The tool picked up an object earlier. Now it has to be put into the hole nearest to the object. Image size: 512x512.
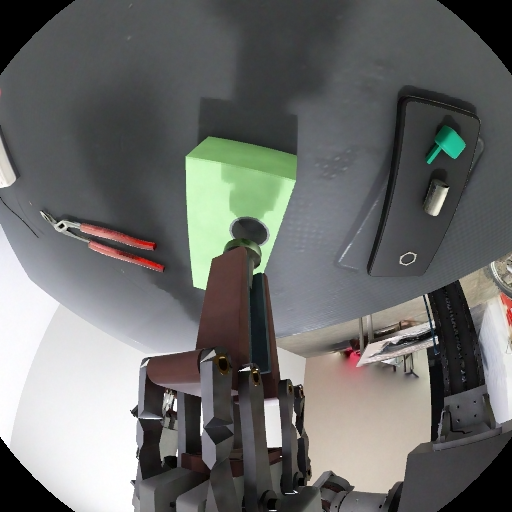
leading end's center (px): (242, 252)
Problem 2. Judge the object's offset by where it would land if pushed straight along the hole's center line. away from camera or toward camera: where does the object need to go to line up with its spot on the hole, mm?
away from camera, 4.6 mm
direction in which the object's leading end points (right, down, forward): [0.08, -0.74, 0.67]
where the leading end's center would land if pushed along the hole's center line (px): (249, 228)
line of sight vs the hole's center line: 44°
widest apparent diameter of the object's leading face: 38 px
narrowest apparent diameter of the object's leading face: 25 px
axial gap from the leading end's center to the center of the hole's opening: 22.9 mm
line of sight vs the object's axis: 48°
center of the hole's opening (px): (249, 232)
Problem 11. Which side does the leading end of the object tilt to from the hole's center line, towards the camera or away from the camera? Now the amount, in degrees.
away, 2°
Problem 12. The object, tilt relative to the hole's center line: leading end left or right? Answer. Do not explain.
left
